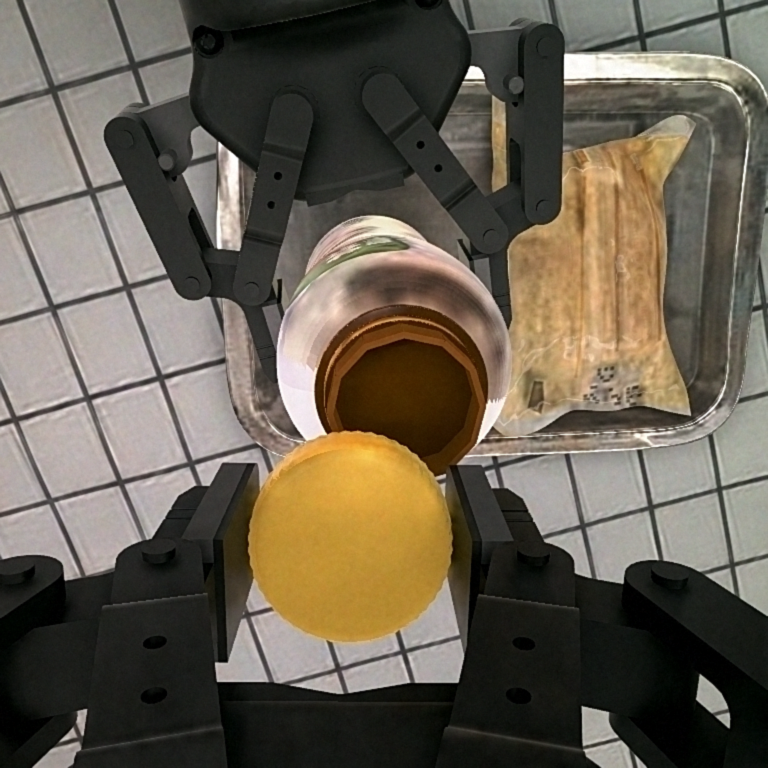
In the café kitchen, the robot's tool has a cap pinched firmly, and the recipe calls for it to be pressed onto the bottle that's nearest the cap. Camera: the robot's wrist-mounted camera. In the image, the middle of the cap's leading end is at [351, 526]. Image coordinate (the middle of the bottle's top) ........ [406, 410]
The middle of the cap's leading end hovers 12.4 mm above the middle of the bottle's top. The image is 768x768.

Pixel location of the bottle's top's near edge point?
[398, 332]
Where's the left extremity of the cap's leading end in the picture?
[254, 538]
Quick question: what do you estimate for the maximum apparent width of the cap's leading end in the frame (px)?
195
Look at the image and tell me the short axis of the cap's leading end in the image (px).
189
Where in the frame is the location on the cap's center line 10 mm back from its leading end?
[350, 541]
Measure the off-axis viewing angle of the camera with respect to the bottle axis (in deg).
17
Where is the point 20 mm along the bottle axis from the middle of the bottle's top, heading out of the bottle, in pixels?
[415, 440]
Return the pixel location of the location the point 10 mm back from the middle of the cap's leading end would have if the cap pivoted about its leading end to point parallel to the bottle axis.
[352, 549]
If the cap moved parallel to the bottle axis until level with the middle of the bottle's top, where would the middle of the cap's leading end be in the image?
[351, 501]
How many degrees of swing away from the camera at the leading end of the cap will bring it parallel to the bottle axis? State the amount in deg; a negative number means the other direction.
-9
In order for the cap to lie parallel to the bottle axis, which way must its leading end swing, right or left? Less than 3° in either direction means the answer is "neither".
neither
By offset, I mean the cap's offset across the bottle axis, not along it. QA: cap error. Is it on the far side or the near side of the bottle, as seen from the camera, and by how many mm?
Far side, 19.2 mm
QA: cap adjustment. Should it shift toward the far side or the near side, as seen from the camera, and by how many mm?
Near side, 19.2 mm
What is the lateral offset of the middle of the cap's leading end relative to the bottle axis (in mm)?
24.1
